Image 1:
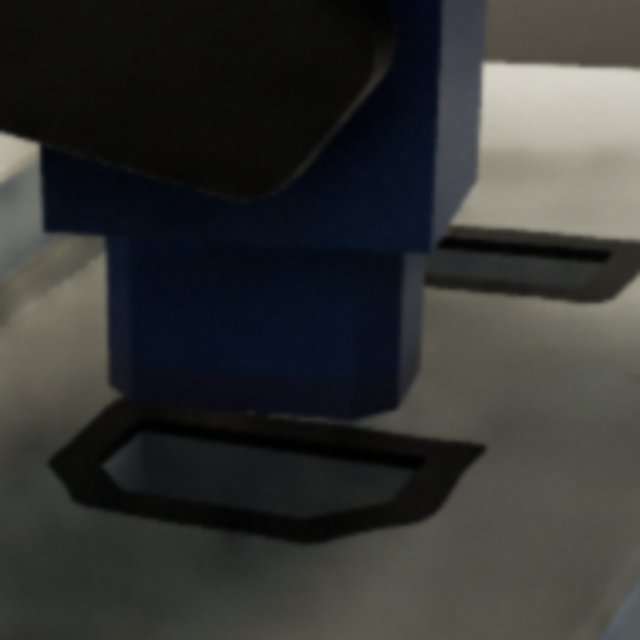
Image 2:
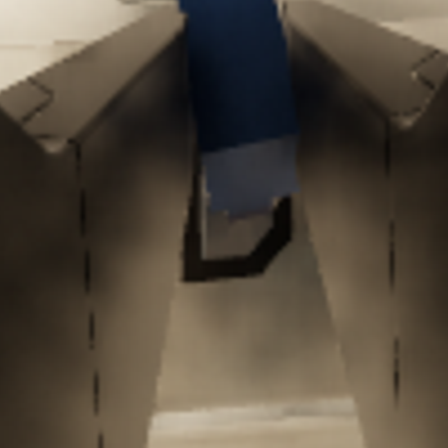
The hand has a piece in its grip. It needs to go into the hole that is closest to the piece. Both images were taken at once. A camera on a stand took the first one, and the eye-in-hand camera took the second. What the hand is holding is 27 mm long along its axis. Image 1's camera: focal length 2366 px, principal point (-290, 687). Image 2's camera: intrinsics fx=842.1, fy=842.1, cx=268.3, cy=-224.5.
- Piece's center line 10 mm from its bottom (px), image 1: (259, 214)
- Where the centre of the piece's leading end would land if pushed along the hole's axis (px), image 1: (259, 486)
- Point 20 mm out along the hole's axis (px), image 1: (241, 137)
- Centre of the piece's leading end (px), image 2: (246, 153)
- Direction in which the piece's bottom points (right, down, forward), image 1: [0.11, 0.87, 0.49]

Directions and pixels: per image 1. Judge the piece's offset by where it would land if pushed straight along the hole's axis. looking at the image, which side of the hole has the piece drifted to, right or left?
right

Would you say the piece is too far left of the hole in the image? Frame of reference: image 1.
No
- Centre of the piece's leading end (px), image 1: (258, 384)
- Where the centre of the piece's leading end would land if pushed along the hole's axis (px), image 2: (247, 172)
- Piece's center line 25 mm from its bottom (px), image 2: (238, 63)
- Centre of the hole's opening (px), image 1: (246, 469)

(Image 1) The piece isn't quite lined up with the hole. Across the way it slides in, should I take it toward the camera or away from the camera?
away
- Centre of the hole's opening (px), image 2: (235, 185)
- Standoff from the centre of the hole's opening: 6.4 mm

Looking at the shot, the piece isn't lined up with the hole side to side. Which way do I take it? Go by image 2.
Left

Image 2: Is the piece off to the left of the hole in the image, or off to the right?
It's off to the right.
